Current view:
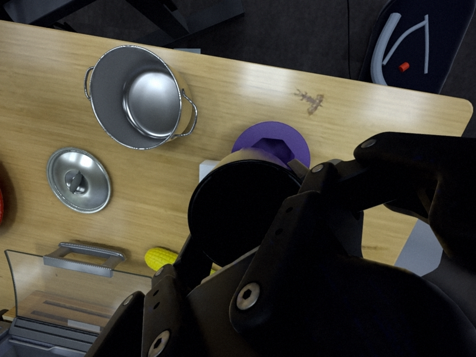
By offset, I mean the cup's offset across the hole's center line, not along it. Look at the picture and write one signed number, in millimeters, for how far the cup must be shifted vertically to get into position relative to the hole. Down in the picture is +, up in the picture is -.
-3.4 mm
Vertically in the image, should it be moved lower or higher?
Higher
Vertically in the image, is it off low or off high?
Low
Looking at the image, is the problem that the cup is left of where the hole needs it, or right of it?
It's left of it.
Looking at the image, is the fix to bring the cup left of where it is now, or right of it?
The fix is to bring it right.
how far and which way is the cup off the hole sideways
22.2 mm left
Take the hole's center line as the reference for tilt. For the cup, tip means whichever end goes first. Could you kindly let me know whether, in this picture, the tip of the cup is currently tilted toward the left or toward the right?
The tip is tilted toward the left.
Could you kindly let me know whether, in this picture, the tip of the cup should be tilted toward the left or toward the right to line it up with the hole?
The tip should be tilted toward the right.
